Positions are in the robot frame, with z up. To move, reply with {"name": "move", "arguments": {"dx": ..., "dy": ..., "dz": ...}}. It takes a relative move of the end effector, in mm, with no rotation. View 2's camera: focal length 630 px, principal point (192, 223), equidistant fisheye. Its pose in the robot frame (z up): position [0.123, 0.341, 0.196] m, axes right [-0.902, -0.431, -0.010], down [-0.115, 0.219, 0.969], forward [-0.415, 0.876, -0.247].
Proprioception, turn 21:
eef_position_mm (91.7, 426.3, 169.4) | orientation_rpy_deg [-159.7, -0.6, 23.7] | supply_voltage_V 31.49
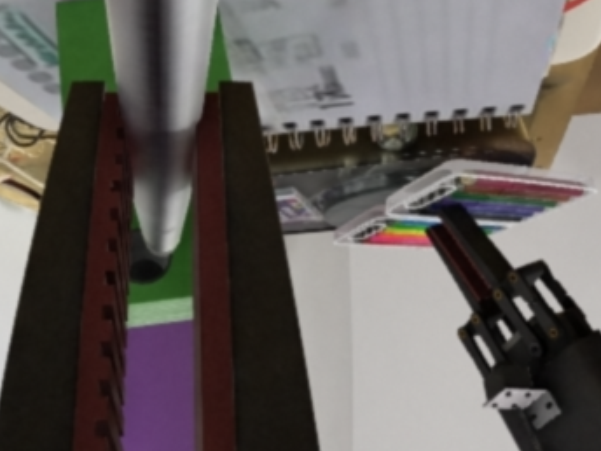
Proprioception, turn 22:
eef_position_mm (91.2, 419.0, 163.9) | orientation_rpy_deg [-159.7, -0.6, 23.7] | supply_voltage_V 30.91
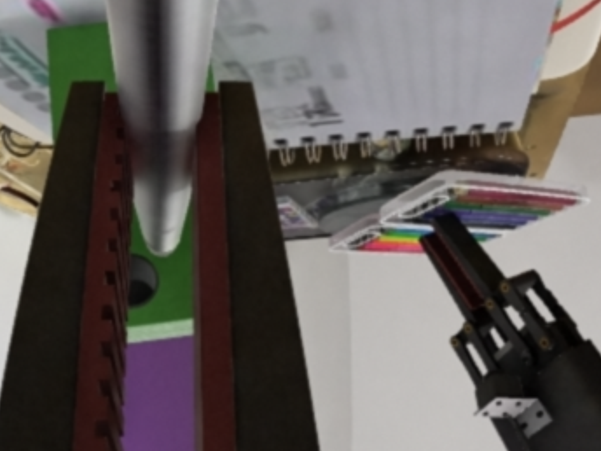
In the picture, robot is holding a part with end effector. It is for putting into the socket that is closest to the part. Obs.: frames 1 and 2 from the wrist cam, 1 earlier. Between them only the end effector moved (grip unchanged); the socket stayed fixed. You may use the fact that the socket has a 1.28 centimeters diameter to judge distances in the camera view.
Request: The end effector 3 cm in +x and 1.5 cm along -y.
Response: {"name": "move", "arguments": {"dx": 30.0, "dy": -15.0, "dz": 0.0}}
